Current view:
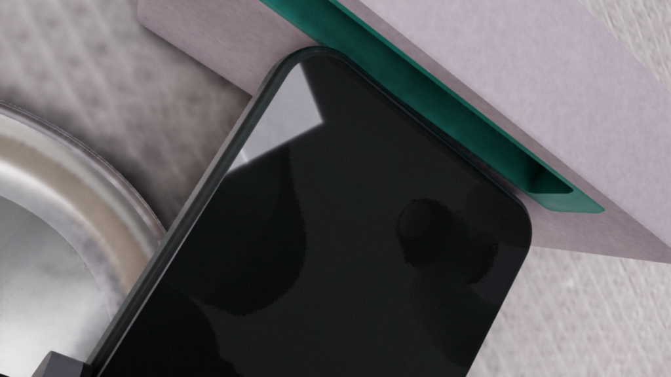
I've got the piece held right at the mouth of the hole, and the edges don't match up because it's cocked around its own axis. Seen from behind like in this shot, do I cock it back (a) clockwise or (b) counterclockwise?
b
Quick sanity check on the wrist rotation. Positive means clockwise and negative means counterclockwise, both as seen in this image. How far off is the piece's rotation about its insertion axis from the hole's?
5°
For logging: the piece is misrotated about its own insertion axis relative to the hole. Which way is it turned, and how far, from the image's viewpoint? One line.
clockwise 5 degrees
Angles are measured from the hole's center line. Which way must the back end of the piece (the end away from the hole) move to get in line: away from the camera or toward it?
Toward it
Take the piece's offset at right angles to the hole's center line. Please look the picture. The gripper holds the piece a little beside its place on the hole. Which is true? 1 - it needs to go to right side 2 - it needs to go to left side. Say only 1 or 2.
2
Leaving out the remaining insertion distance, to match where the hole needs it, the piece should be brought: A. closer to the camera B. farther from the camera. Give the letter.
A
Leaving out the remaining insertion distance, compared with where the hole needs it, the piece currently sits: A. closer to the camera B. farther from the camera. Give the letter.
B
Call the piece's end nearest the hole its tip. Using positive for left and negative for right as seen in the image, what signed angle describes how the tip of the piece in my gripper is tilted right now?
-4°
